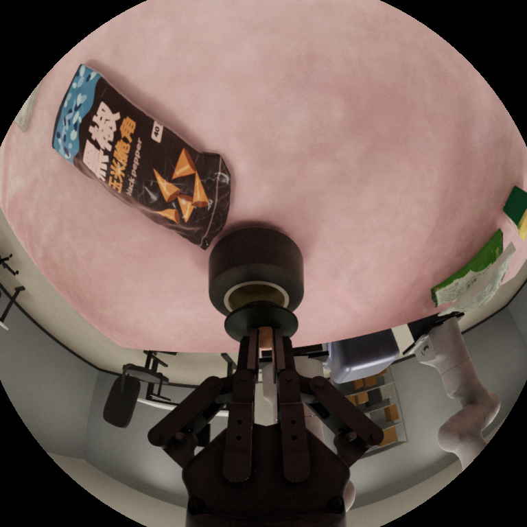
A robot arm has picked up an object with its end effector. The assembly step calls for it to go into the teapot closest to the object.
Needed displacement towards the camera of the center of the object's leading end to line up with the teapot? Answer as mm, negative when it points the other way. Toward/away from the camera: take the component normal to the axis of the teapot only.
0.8
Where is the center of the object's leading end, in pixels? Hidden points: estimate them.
(261, 316)
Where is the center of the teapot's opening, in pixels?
(256, 302)
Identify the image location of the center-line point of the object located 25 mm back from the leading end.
(261, 341)
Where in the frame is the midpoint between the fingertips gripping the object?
(265, 343)
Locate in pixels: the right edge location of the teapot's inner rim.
(285, 302)
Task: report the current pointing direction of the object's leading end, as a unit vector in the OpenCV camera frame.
[-0.02, -0.62, 0.79]
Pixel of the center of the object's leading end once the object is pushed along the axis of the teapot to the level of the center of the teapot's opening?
(260, 303)
